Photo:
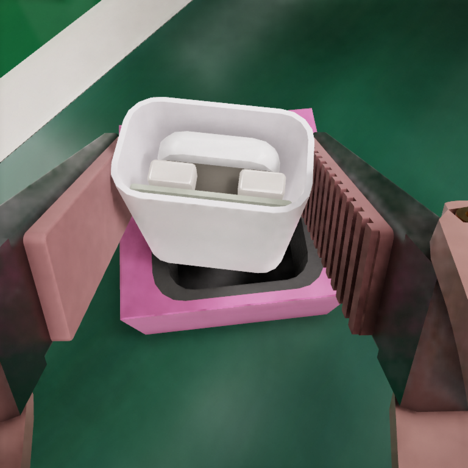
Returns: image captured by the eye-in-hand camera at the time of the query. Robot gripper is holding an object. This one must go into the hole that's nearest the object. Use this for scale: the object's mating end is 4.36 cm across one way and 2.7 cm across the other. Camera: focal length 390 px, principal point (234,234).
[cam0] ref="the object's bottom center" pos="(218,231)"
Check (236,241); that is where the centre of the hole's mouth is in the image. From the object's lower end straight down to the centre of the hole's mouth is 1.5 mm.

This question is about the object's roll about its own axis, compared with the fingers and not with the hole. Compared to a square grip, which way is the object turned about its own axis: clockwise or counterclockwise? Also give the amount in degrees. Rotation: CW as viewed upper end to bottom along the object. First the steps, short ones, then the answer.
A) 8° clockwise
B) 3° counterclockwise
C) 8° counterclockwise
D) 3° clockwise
Across its bottom, its midline runs from (155,224) to (283,239)
Square in the fingers, that would run from (153,232) to (283,231)
So it's rolled about 8° clockwise
=> A
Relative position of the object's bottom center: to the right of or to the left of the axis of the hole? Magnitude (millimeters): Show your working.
Bottom at (218,231), hole at (236,241)
Gap along the axis ≈ 1.5 mm
Pushed straight in, it lands at (219,233)
Its miss has a component of 17.0 px left
Scale that way ≈ 3.02 px/mm
Offset = 17.0 / 3.02 = 5.6 mm
=> 5.6 mm left
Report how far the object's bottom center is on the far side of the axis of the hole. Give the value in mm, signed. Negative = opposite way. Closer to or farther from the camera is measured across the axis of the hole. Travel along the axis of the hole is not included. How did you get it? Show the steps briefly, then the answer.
Bottom at (218,231), hole at (236,241)
Gap along the axis ≈ 1.5 mm
Pushed straight in, it lands at (219,233)
Its miss has a component of 9.0 px to the far side
Scale that way ≈ 2.82 px/mm
Offset = 9.0 / 2.82 = 3.2 mm
=> 3.2
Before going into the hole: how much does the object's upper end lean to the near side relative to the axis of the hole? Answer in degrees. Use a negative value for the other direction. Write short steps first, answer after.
If it were straight, the object would be seen about 22° from end-on
It's seen about 23° from end-on
Its upper end leans 23 - 22 = 1° to the far side, so its bottom points to the near side
=> -1
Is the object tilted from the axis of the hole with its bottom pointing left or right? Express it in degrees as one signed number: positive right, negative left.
-1
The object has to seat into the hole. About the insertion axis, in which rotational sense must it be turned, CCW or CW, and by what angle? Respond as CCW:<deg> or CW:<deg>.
CCW:13
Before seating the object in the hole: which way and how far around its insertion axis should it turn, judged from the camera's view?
counterclockwise 13°
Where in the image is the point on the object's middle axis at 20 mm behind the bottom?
(217,203)
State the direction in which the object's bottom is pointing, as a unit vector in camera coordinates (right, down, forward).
[-0.02, 0.39, 0.92]
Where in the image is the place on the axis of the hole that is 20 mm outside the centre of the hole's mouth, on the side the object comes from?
(236,217)
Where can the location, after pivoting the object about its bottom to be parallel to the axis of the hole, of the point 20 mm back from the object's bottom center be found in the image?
(216,205)
